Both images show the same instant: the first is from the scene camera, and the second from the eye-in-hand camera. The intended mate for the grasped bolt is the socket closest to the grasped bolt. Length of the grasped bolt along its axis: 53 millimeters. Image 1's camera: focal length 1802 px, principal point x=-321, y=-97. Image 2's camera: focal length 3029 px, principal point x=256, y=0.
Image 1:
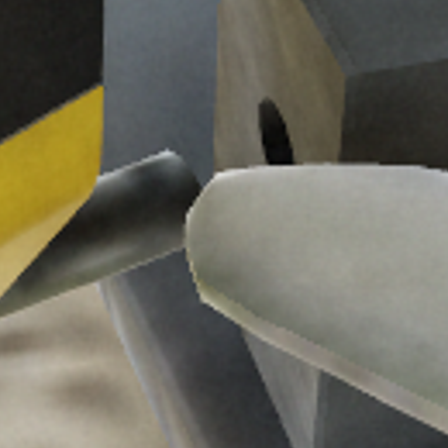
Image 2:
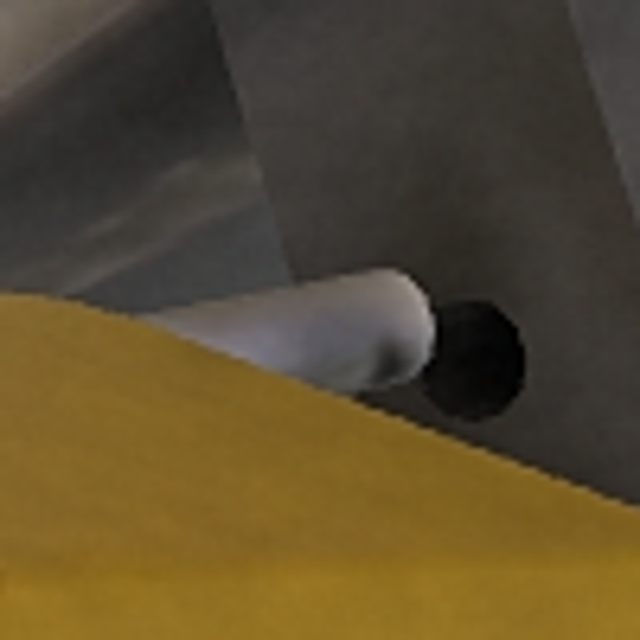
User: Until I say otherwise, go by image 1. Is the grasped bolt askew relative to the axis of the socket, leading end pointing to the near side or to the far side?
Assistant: Far side
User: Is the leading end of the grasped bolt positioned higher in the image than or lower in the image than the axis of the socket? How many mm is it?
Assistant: 2.0 mm lower
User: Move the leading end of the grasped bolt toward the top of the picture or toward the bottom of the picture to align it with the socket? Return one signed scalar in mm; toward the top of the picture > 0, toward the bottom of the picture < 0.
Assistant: 2.0
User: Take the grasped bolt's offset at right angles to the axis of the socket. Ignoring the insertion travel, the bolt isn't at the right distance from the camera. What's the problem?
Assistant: It's too far from the camera.
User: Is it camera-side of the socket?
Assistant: No.
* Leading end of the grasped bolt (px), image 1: x=186, y=194
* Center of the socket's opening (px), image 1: x=277, y=148
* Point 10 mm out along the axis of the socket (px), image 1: x=124, y=173
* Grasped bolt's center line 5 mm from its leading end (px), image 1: x=118, y=221
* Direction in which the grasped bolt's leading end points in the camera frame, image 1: [0.93, -0.32, 0.17]
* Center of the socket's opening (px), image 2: x=469, y=360
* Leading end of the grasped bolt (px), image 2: x=389, y=325
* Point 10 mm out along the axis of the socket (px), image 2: x=366, y=384
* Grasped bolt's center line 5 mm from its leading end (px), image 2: x=317, y=341
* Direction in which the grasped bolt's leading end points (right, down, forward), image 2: [0.74, -0.08, 0.67]
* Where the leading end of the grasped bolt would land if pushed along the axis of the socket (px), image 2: x=450, y=313
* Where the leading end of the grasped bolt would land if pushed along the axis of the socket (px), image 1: x=276, y=180
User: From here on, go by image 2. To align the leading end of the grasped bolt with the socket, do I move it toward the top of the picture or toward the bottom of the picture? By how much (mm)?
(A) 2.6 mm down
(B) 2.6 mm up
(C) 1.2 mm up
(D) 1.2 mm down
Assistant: A
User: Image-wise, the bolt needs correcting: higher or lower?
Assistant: Lower
